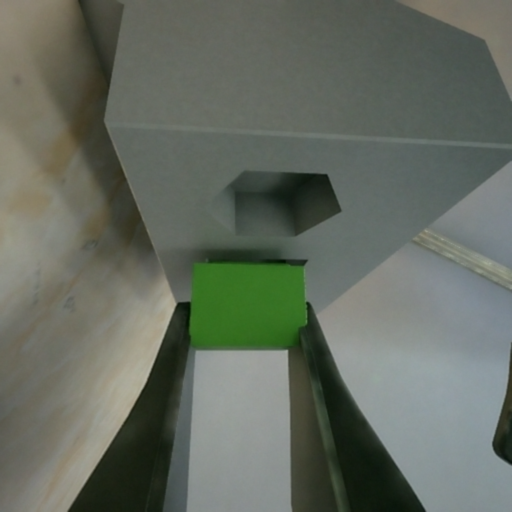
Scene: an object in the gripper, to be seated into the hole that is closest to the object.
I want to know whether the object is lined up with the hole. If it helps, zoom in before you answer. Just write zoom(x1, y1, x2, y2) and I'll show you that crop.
zoom(130, 100, 420, 390)
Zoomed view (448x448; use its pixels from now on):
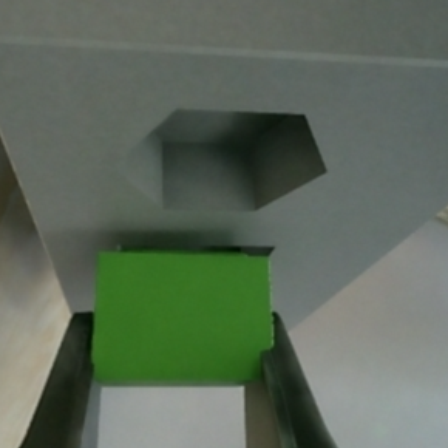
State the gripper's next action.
Swing the object's back end 5° nearer to the camera, pivoting on its leading end. Move the object 3 mm to the right and 13 mm further from the camera. Then push it straight in.
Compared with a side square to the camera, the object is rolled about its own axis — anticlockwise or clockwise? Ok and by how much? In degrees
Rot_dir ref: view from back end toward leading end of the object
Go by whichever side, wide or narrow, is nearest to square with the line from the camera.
Clockwise, 5°
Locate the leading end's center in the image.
(177, 267)
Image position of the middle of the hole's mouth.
(189, 272)
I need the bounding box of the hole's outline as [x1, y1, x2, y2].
[116, 244, 276, 292]
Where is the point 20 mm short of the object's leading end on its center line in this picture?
(176, 364)
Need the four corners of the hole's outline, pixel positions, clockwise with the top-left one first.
(116, 244), (276, 246), (244, 292), (119, 292)
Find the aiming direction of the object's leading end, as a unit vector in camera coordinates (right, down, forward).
[0.00, -0.95, 0.30]
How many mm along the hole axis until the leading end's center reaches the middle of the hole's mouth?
3 mm
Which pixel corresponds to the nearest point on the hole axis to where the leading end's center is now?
(189, 285)
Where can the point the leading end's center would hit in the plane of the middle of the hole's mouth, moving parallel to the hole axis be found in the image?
(177, 252)
